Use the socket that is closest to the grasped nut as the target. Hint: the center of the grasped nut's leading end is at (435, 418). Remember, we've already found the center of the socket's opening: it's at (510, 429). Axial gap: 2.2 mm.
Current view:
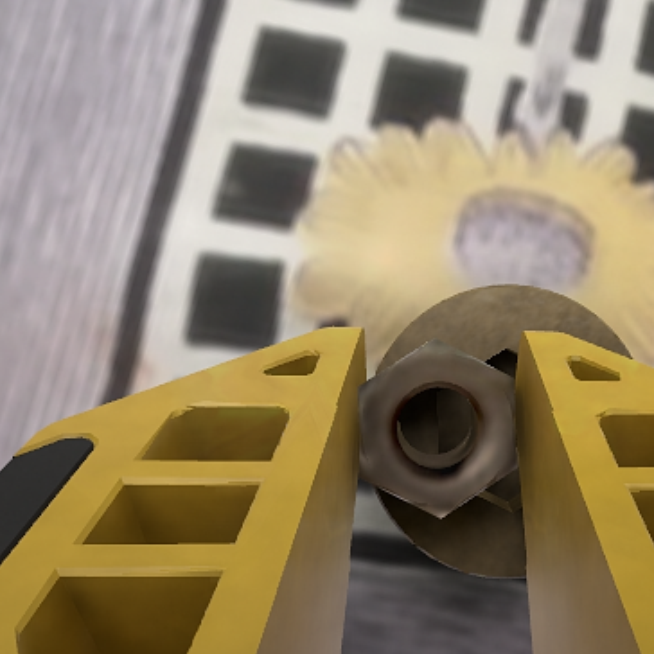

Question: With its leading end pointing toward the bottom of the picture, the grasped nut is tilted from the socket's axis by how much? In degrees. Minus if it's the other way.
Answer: 0
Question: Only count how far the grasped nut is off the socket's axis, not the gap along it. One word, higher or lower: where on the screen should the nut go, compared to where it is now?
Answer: lower
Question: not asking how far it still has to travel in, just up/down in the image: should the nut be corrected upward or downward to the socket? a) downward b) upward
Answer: a
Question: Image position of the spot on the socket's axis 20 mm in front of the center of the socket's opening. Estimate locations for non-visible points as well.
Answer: (530, 449)
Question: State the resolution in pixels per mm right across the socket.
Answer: 7.3
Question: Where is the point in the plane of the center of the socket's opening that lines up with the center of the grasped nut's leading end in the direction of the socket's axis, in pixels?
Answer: (435, 416)
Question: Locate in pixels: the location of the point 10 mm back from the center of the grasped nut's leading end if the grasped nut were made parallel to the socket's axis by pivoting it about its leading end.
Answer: (437, 426)
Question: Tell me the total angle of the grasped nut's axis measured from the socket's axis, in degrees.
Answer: 0
